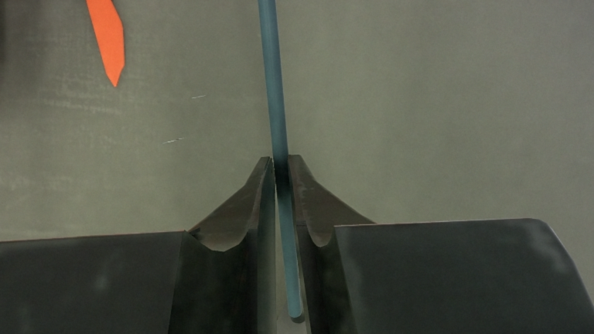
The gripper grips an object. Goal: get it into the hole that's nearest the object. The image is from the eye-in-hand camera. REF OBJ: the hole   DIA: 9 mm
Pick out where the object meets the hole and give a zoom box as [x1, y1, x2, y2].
[240, 234, 340, 334]
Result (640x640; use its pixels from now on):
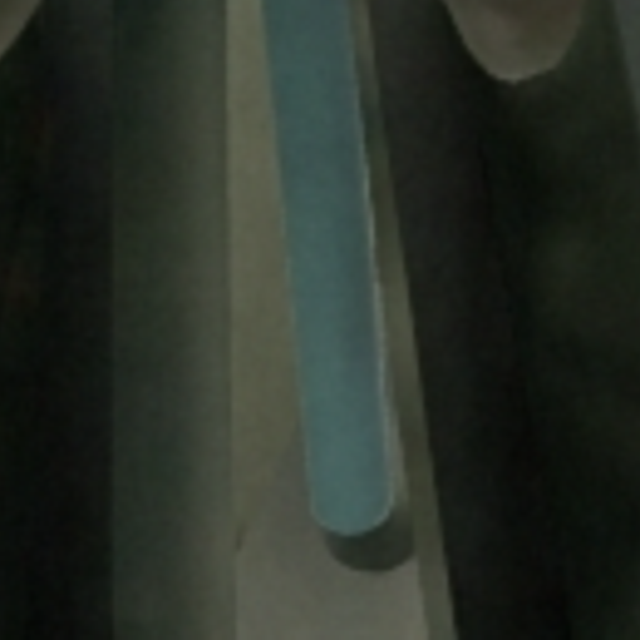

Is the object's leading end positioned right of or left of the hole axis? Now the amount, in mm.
1.7 mm left

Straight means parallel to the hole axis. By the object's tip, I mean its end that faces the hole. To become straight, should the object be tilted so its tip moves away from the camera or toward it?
It should be tilted so its tip moves away from the camera.

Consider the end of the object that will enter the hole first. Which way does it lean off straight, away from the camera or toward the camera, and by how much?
Toward the camera, 3.7°

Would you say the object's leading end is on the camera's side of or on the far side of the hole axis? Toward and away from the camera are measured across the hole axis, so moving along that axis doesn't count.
Camera's side

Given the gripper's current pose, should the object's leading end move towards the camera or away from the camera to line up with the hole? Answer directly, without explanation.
Away

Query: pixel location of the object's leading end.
(352, 506)

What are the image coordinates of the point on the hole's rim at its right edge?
(428, 517)

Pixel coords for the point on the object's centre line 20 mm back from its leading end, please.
(336, 335)

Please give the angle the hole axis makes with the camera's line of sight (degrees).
33.2

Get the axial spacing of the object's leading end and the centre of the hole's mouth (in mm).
6.1

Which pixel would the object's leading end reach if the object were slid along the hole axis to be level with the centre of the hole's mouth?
(355, 550)

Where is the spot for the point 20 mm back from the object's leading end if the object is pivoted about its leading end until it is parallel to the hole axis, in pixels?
(339, 349)

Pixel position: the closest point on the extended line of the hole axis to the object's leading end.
(370, 478)
